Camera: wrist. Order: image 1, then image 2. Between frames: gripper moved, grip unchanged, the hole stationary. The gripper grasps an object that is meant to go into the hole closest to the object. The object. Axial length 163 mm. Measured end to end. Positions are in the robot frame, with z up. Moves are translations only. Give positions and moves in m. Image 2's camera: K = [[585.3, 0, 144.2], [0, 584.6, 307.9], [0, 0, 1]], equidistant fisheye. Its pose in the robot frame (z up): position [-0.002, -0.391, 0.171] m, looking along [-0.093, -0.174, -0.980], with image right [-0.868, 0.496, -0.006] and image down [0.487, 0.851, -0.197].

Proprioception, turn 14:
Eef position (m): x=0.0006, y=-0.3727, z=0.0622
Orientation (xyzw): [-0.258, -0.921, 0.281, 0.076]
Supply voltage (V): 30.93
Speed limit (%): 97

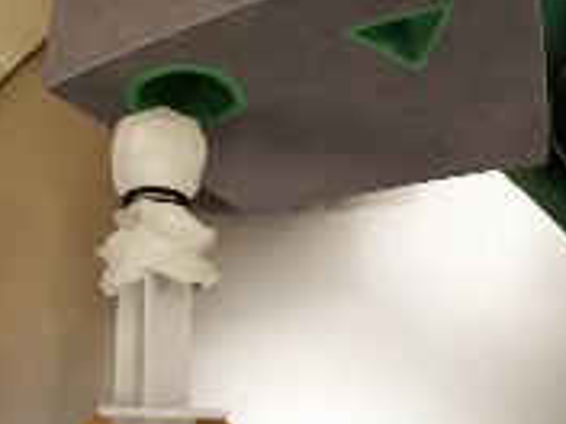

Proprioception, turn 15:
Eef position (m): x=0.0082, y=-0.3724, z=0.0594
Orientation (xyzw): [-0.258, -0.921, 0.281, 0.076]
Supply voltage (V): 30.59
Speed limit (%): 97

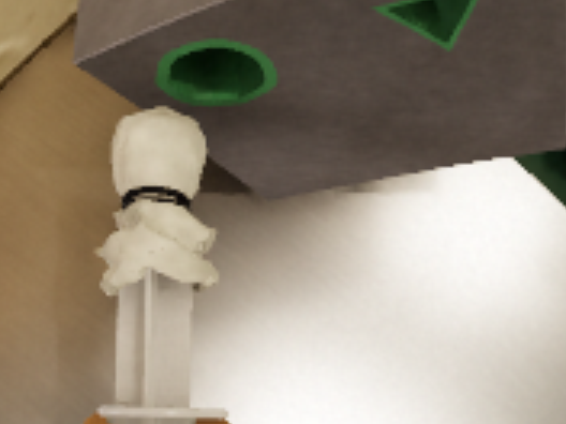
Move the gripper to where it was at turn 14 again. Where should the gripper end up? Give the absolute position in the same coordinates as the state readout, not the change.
x=0.0006, y=-0.3727, z=0.0622
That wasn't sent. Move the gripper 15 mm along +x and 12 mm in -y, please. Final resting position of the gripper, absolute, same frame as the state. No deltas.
x=0.0232, y=-0.3844, z=0.0594
